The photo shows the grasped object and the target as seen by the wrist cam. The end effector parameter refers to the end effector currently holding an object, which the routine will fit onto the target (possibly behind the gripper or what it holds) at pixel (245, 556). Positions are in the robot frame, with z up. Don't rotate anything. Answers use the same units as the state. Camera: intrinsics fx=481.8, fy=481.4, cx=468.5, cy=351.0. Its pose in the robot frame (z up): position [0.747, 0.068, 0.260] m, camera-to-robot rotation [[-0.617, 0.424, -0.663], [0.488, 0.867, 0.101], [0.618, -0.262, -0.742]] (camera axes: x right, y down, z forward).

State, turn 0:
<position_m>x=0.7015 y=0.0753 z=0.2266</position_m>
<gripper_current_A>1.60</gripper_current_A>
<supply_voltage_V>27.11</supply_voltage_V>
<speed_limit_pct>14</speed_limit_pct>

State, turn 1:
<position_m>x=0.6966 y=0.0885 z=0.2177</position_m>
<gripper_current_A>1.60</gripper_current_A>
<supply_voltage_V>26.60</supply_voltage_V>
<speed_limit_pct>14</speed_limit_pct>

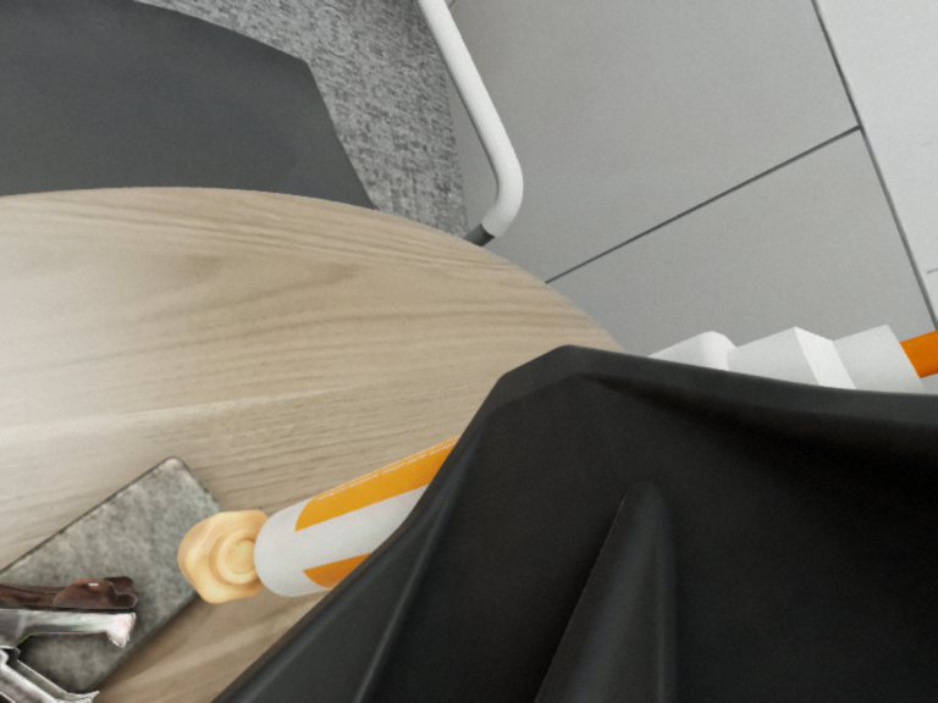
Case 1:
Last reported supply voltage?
26.60 V
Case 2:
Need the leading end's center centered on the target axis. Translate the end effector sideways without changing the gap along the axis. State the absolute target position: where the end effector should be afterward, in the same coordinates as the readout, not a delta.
x=0.7040 y=0.0840 z=0.2177
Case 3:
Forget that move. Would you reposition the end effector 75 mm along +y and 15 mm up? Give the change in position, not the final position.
x=0.0000 y=0.0750 z=0.0150
